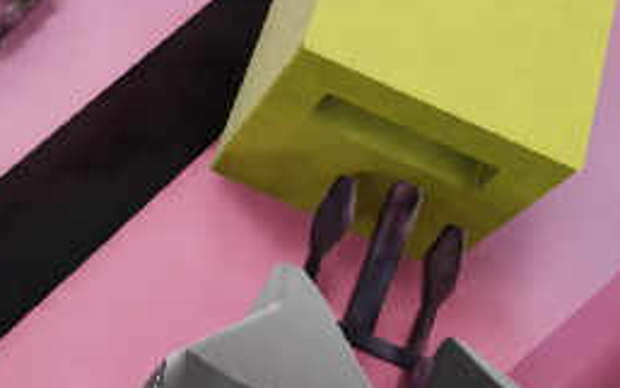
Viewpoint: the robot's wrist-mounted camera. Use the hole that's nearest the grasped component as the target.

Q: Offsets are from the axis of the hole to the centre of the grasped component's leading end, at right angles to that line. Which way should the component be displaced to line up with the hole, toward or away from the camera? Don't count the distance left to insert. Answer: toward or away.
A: toward

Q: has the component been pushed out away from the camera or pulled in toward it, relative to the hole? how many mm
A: pushed out away from the camera, 9 mm

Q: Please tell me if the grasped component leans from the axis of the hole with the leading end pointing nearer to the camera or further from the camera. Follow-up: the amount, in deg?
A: 16° nearer

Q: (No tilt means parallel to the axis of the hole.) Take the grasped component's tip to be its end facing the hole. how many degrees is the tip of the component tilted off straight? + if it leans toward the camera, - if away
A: +16°

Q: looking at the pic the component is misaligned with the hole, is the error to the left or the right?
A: to the right

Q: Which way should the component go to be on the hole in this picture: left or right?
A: left

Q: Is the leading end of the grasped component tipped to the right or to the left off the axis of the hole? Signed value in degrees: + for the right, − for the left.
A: 5

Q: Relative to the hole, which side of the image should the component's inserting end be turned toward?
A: Left

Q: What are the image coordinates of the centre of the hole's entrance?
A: (402, 144)

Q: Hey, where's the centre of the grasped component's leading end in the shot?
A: (408, 185)

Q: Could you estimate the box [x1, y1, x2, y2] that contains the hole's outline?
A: [305, 92, 502, 193]

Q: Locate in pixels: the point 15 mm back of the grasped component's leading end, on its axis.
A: (369, 290)

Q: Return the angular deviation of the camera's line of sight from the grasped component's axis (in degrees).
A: 79

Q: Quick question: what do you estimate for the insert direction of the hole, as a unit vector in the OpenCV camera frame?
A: [0.29, -0.78, 0.56]

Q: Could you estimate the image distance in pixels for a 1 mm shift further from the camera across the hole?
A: 3.7

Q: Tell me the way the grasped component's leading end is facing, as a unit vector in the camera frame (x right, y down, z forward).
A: [0.37, -0.88, 0.30]

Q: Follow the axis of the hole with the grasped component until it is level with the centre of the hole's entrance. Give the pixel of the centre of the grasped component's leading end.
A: (410, 177)

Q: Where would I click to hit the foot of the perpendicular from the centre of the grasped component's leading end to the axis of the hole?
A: (400, 151)

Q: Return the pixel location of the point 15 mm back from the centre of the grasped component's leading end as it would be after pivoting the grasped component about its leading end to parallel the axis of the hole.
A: (380, 286)

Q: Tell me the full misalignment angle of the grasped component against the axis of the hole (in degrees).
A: 16
